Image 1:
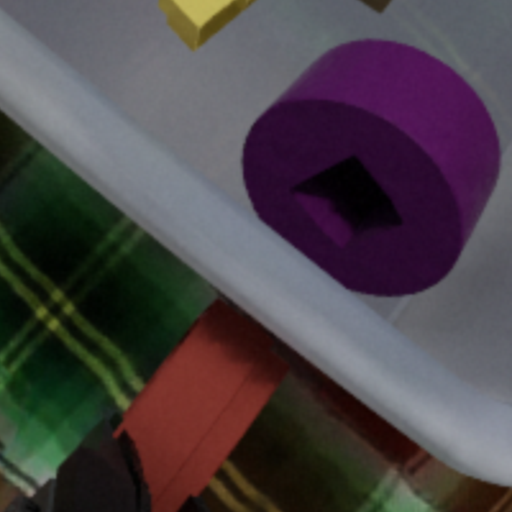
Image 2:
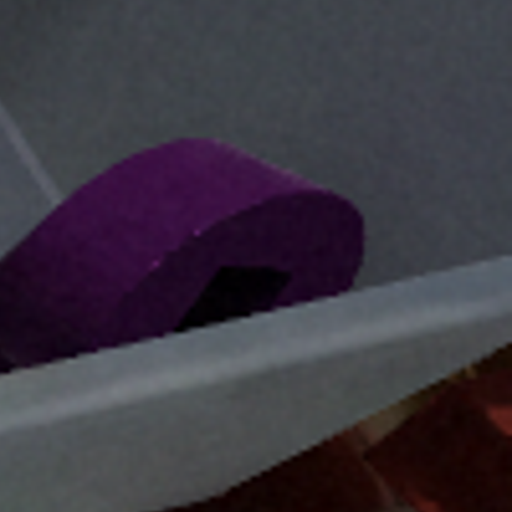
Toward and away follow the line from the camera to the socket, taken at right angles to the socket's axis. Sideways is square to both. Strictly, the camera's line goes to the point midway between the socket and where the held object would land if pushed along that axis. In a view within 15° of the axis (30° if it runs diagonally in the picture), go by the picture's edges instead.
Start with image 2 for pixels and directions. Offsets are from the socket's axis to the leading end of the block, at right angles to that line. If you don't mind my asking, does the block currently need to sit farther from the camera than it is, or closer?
farther
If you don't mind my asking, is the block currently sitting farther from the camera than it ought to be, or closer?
closer
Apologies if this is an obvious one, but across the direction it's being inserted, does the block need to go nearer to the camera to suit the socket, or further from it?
further
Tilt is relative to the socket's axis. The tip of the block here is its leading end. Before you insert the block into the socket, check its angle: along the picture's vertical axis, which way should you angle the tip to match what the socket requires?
Down
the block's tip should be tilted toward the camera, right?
no
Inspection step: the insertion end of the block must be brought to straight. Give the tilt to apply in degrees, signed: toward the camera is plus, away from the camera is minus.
-13°
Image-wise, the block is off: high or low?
High
